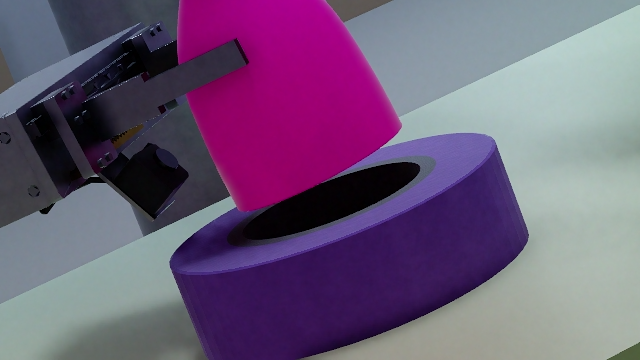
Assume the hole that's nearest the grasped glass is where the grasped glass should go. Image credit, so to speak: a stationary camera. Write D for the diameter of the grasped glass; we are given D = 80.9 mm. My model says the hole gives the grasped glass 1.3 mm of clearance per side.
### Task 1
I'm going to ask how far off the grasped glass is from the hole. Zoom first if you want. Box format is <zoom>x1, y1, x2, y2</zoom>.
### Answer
<zoom>90, 0, 450, 360</zoom>
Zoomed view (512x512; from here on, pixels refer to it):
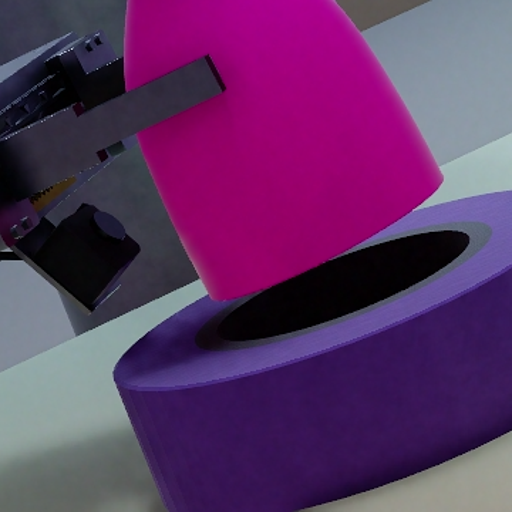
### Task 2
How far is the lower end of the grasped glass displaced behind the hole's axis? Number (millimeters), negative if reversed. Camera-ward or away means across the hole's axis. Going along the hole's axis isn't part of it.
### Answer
-0.9
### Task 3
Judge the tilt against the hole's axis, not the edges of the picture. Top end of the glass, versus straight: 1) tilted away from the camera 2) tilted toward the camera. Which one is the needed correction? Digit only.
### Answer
2
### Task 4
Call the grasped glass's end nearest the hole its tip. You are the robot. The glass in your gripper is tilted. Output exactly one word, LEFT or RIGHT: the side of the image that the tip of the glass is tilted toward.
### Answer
RIGHT
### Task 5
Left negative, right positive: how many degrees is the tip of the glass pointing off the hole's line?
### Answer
6.5°
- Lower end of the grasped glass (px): [327, 238]
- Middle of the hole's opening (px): [342, 284]
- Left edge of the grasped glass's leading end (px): [211, 298]
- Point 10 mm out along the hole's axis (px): [331, 255]
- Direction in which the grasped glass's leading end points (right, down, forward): [0.46, 0.88, 0.15]
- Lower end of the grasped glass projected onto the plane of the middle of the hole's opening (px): [345, 284]
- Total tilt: 7.0 degrees
